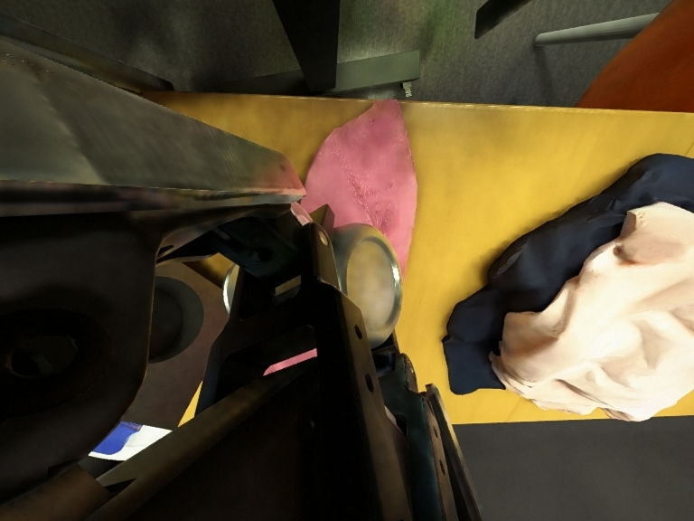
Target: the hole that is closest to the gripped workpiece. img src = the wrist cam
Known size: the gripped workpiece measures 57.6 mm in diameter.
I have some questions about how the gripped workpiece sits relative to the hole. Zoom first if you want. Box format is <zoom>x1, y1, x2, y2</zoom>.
<zoom>70, 70, 490, 490</zoom>
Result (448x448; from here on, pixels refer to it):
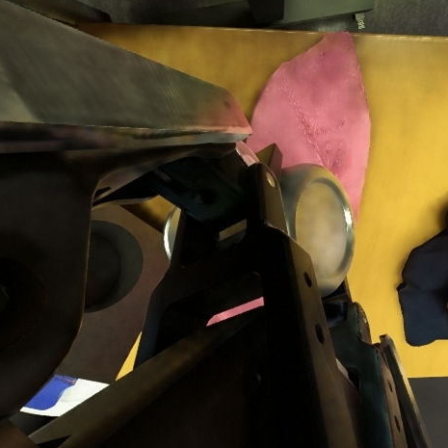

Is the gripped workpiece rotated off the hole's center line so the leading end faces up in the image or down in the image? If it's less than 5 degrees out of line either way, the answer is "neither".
up

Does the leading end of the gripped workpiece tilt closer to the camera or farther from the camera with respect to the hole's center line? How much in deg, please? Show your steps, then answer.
If it were straight, the gripped workpiece would be seen about 41° from end-on
It's seen about 30° from end-on
Its back end leans 41 - 30 = 11° closer to the camera, so its leading end points farther from the camera
So: farther, 11 degrees

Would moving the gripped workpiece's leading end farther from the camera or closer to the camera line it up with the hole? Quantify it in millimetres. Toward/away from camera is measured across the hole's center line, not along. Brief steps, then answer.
Leading end at (212, 235), hole at (95, 264)
Gap along the axis ≈ 86.1 mm
Pushed straight in, it lands at (138, 255)
Its miss has a component of 43.8 px farther from the camera
Scale that way ≈ 1.59 px/mm
Offset = 43.8 / 1.59 = 27.5 mm
So: closer, 27.5 mm

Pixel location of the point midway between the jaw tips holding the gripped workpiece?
(293, 205)

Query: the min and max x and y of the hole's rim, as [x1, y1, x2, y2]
[29, 220, 143, 313]

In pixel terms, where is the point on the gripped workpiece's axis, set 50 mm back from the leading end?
(268, 231)

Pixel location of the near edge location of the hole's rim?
(29, 282)

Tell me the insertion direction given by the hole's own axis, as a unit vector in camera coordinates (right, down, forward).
[-0.84, 0.25, 0.47]

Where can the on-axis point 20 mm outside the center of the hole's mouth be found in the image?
(109, 260)

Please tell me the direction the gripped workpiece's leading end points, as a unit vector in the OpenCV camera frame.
[-0.76, 0.12, 0.64]

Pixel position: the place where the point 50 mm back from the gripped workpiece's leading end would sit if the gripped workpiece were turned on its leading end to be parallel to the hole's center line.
(278, 217)
